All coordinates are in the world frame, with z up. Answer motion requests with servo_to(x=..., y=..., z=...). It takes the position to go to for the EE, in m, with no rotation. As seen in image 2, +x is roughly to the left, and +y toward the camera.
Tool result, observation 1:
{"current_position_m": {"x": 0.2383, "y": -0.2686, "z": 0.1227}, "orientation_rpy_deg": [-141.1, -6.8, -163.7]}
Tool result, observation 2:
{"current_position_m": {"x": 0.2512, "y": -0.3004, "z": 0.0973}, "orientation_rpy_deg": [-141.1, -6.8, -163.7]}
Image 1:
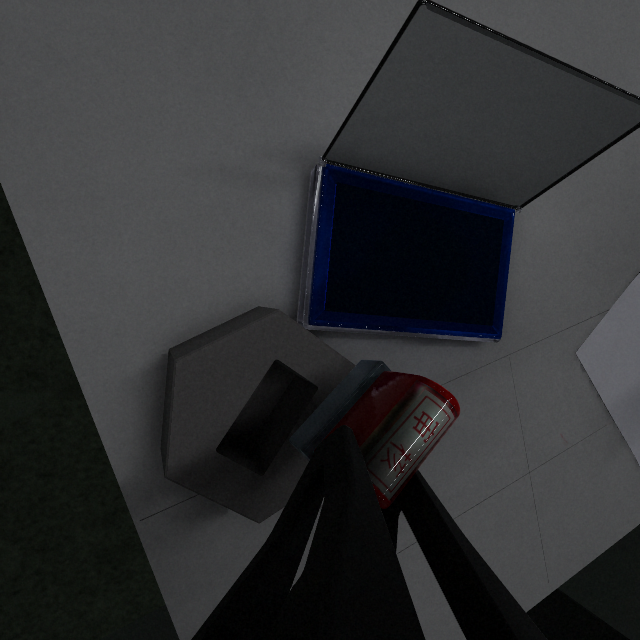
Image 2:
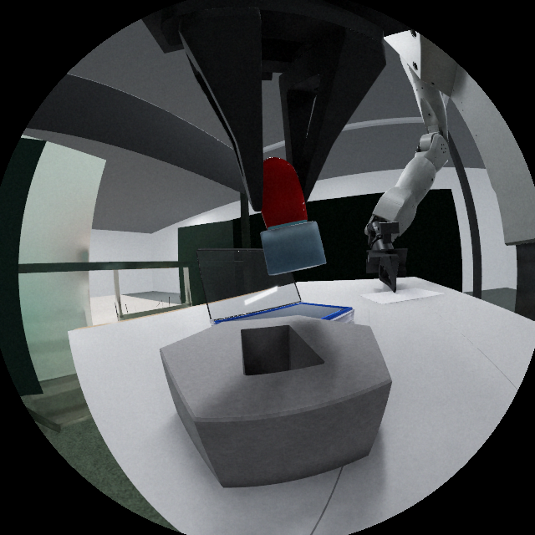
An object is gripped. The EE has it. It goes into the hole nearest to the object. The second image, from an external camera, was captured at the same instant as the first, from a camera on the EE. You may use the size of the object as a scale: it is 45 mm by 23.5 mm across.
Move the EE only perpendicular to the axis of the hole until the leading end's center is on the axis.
servo_to(x=0.2616, y=-0.2786, z=0.0973)
